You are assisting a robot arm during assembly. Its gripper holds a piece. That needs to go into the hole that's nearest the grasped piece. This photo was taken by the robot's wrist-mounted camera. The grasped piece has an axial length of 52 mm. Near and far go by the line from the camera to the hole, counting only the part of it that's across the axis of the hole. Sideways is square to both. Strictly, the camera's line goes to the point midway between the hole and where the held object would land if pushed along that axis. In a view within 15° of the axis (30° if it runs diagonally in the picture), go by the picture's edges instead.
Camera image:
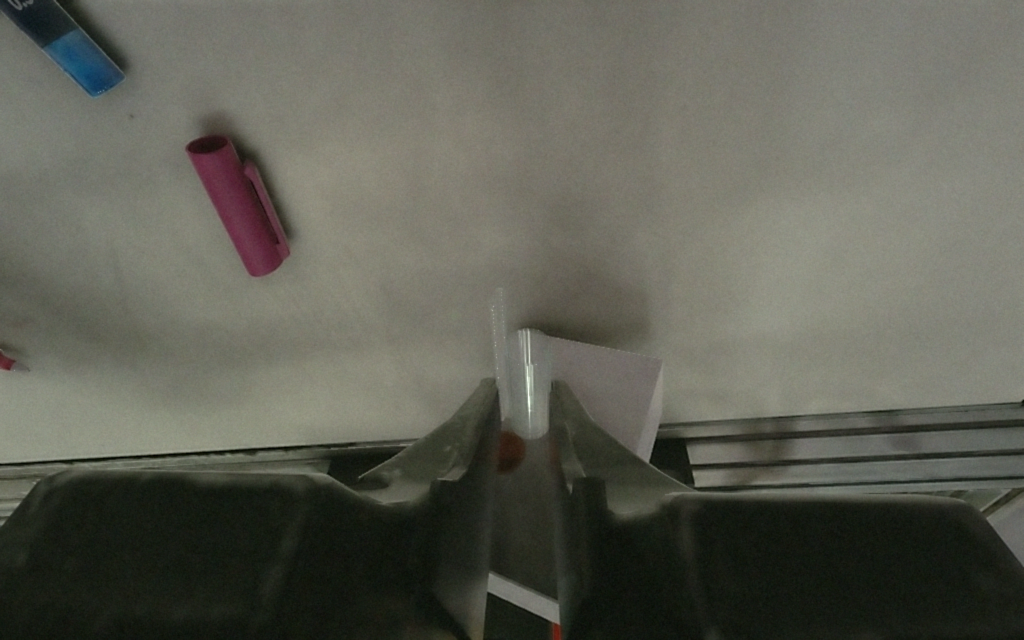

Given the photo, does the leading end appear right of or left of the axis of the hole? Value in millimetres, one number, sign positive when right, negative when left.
+11.9
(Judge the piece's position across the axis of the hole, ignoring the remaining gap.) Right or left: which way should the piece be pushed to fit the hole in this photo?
It should be pushed to the left.
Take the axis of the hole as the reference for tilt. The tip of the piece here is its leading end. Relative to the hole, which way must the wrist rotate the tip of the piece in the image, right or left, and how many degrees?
Right, 9 degrees
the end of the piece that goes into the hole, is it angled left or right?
left
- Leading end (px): [525, 420]
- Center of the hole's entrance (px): [496, 450]
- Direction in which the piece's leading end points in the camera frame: [0.04, 0.68, 0.73]
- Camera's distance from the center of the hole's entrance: 15.7 cm
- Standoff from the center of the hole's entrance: 9.2 mm
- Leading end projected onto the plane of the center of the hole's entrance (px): [531, 435]
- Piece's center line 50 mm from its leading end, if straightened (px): [484, 309]
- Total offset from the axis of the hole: 11.9 mm
